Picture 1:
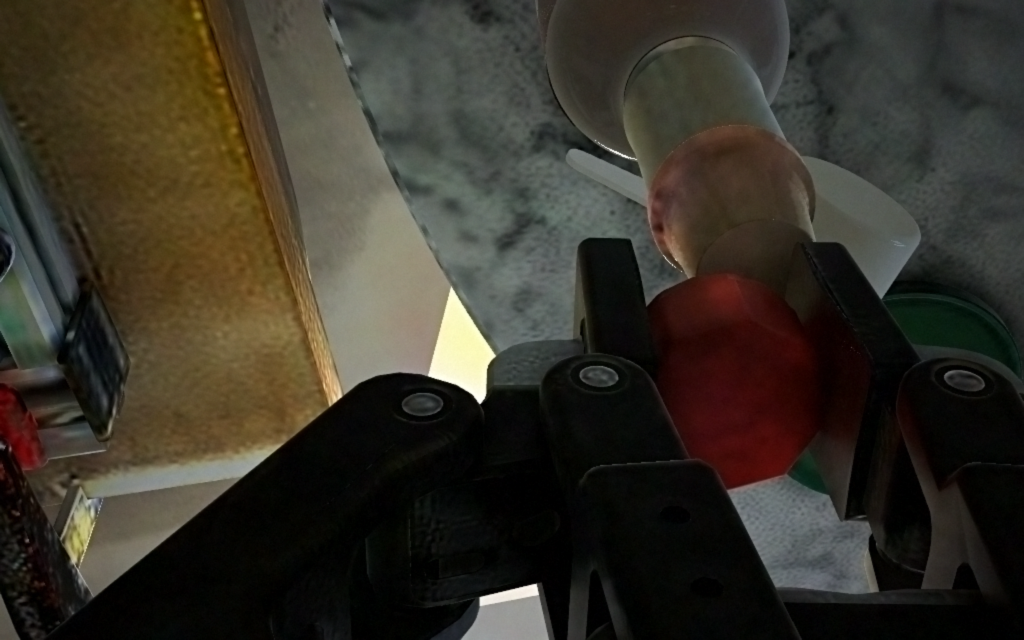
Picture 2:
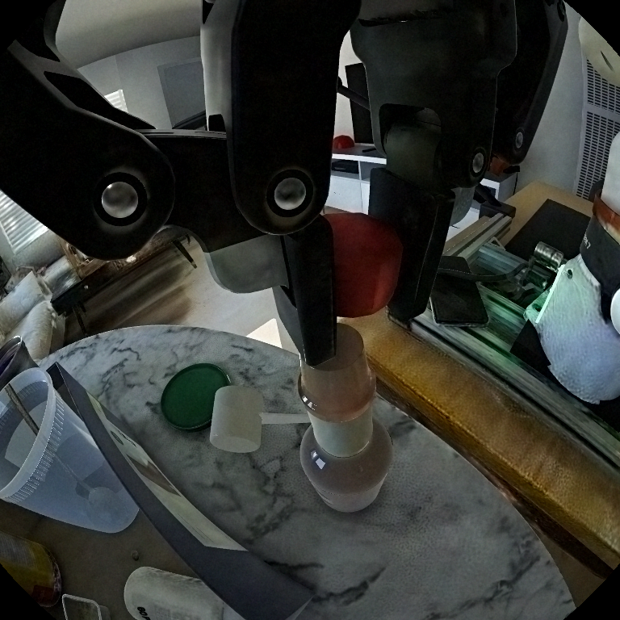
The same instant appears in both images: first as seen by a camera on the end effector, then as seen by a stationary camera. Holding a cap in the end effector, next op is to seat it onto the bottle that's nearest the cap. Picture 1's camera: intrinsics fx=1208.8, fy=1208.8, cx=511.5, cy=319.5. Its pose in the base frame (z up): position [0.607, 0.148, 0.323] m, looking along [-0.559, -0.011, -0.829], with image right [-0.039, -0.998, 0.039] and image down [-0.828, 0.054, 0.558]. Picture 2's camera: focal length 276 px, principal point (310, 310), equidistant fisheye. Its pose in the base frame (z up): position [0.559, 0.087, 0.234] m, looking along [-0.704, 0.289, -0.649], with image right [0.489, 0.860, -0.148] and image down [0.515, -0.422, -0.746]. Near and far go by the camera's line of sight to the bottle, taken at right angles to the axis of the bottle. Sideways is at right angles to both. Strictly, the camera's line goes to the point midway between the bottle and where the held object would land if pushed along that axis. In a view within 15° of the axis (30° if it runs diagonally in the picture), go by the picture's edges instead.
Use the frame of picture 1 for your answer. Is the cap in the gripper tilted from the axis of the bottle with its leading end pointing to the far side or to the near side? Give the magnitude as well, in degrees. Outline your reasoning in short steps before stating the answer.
If it were straight, the cap would be seen about 37° from end-on
It's seen about 30° from end-on
Its tail end leans 37 - 30 = 7° to the near side, so its leading end points to the far side
So: far side, 7°

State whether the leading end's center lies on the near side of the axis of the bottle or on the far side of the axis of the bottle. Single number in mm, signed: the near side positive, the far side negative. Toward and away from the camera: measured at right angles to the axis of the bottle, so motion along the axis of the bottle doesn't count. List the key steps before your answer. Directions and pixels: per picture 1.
Picture 1: leading end at (712, 355), bottle at (758, 273)
Picture 2: leading end at (347, 282), bottle at (330, 344)
Let g be the gap along the axis, d the offset away from picture 1's camera, and s the offset to the right in picture 1
s ≈ -9.6 mm
In picture 1 it looks 8.1 mm out along the axis: 0.57 g + 0.82 d + 0.04 s = 8.1
In picture 2 it looks 6.7 mm across the axis (right is positive): -0.72 d - 0.7 s = 6.7
Solving: g = 14.8 mm, d = 0.0 mm
So: 0.0
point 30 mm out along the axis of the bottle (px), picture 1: (808, 401)
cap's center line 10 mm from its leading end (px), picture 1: (724, 393)
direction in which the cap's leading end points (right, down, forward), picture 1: [-0.01, -0.46, 0.89]
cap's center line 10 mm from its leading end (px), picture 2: (348, 251)
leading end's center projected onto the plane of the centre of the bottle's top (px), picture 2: (350, 324)
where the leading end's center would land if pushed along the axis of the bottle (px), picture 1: (694, 295)
